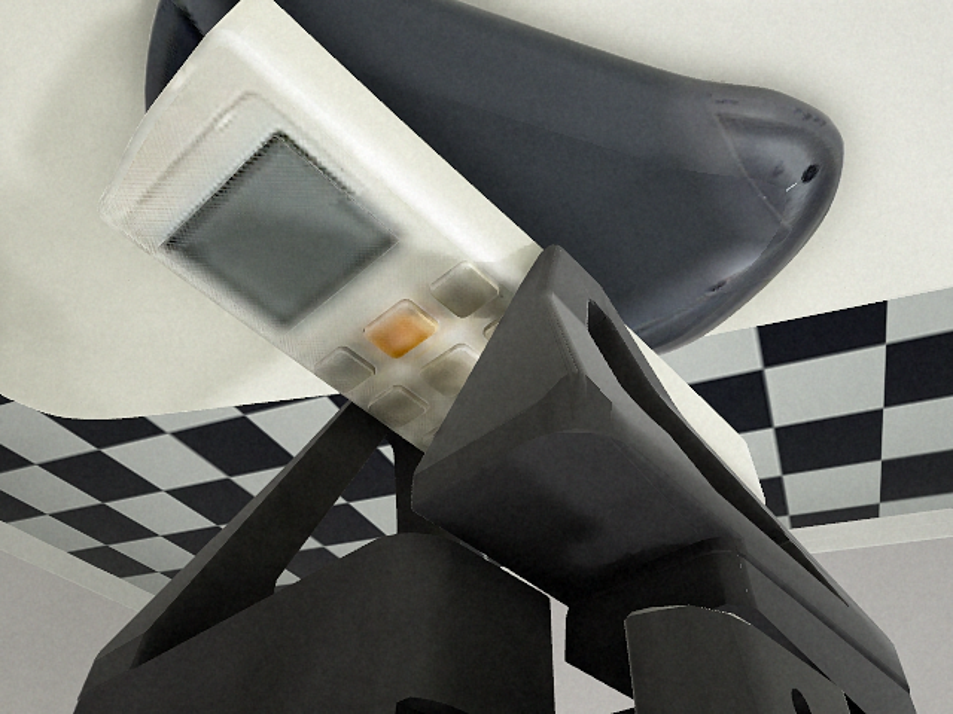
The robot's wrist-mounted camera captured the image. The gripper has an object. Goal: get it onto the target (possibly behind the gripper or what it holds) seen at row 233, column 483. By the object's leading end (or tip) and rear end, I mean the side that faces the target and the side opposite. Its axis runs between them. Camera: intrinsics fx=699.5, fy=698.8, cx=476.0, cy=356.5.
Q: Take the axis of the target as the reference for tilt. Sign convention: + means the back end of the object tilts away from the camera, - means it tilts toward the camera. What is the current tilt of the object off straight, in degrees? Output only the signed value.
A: -9

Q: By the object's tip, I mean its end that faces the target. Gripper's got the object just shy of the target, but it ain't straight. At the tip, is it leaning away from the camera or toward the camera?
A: Away

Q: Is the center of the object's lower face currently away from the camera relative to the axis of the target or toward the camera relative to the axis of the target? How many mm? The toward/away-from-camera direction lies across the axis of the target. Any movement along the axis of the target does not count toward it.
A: Away, 11.6 mm

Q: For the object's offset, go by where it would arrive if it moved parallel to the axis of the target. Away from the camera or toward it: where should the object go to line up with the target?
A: Toward it

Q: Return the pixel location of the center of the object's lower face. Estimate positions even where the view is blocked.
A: (478,322)

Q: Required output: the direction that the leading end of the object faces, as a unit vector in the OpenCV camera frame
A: [0.04, -0.67, 0.75]

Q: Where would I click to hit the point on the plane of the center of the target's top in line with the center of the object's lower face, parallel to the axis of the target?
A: (481,273)

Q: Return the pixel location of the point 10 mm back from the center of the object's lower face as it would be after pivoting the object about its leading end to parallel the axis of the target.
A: (477,359)
